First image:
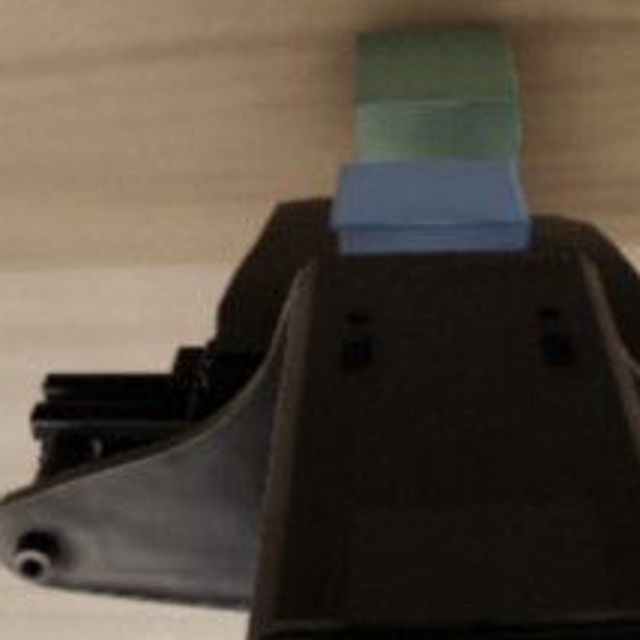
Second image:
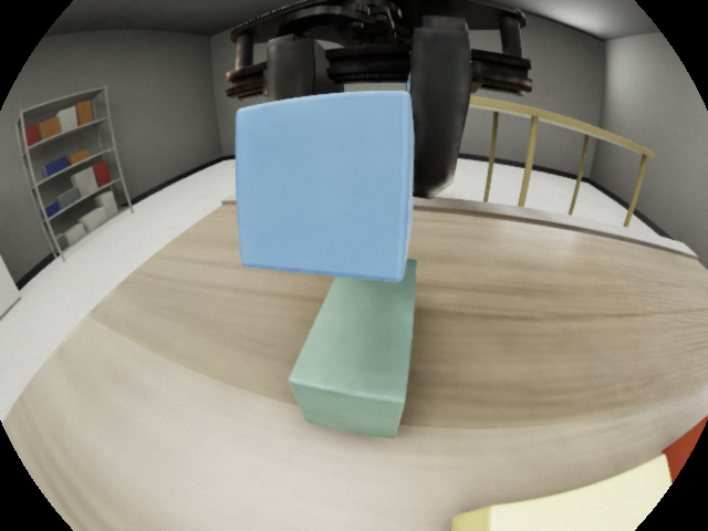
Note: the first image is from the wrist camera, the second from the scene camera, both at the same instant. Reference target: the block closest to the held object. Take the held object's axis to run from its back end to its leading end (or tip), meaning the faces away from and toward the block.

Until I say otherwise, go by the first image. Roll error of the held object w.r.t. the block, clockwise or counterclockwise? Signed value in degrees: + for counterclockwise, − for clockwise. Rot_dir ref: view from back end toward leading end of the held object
-0.6

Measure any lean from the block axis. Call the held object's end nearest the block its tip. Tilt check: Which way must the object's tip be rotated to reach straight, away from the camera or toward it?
The tip must be rotated 16.1° toward the camera.
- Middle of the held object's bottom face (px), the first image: (426, 328)
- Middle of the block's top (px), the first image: (437, 243)
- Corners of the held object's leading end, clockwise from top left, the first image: (337, 161), (512, 158), (503, 473), (351, 477)
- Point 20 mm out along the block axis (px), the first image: (443, 314)
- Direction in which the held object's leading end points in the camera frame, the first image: [0.01, -0.40, 0.92]
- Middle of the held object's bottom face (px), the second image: (355, 237)
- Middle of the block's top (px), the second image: (367, 306)
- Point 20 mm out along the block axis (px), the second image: (367, 251)
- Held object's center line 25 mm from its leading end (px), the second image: (357, 141)
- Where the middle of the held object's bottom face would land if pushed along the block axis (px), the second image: (357, 304)
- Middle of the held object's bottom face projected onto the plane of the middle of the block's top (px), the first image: (421, 242)

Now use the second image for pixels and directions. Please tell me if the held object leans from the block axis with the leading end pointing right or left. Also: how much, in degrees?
Left, 2.5 degrees

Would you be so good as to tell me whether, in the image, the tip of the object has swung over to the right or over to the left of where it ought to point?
It has swung 2.5° over to the left.
